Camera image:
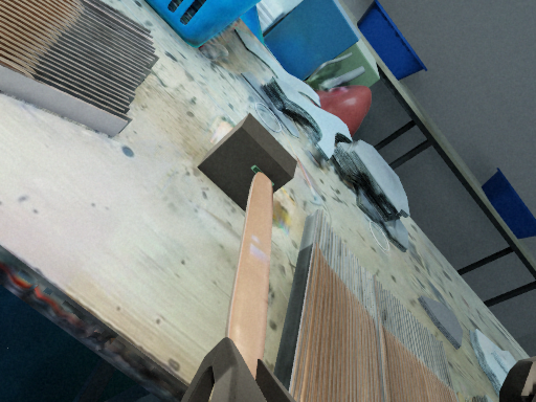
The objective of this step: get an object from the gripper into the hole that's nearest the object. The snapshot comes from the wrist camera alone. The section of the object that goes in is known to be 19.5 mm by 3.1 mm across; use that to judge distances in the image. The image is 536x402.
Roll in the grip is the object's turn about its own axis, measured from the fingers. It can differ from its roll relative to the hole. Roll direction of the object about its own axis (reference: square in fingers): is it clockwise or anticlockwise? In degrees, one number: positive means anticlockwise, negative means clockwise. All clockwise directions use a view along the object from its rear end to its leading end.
1.9

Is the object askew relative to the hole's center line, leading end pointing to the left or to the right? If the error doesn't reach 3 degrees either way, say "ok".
Left

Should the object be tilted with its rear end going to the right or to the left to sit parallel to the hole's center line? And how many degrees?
Left, 5.9 degrees

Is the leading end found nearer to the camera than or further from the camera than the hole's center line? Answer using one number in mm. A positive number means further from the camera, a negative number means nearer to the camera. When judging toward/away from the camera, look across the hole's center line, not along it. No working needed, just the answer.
-4.2

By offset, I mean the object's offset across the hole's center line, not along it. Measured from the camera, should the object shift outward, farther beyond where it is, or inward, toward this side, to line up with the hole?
Outward

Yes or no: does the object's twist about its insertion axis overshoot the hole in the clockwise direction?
No

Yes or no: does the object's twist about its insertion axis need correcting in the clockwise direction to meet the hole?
Yes

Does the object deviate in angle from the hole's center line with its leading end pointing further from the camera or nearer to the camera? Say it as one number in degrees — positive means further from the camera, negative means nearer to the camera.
6.2

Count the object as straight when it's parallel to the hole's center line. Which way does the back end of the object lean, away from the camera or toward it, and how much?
Toward the camera, 6.2 degrees.

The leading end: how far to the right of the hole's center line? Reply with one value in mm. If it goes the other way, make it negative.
1.0

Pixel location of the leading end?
[264, 176]

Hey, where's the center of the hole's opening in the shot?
[262, 176]

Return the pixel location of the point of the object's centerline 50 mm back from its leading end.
[260, 205]

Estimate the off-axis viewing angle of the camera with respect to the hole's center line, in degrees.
30.3 degrees

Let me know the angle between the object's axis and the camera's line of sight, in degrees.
24.8 degrees

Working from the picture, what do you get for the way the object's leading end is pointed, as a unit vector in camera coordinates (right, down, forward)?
[0.04, -0.47, 0.88]

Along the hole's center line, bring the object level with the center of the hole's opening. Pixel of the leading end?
[265, 172]

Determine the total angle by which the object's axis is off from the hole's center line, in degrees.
8.6 degrees
